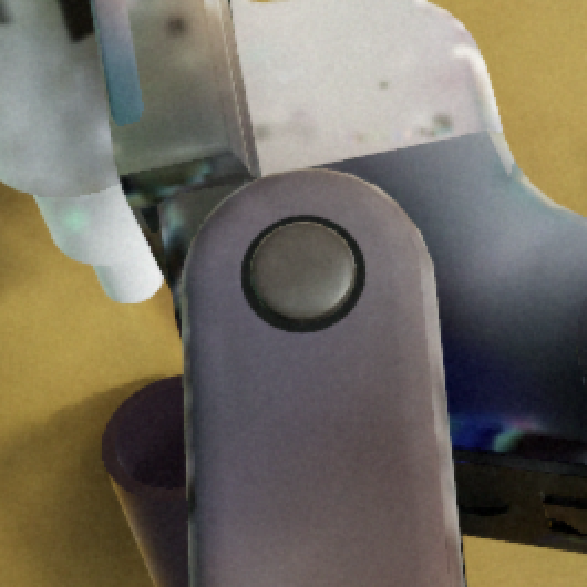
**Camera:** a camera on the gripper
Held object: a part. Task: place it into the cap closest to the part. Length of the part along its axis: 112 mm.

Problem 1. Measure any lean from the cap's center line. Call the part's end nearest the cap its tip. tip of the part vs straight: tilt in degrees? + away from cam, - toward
+9°
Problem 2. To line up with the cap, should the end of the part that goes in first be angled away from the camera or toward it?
toward
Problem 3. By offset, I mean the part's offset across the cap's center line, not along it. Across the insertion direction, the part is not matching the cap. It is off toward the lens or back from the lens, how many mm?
Toward the lens, 3.6 mm.
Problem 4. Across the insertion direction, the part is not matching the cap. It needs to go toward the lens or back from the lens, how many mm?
Back from the lens, 3.6 mm.
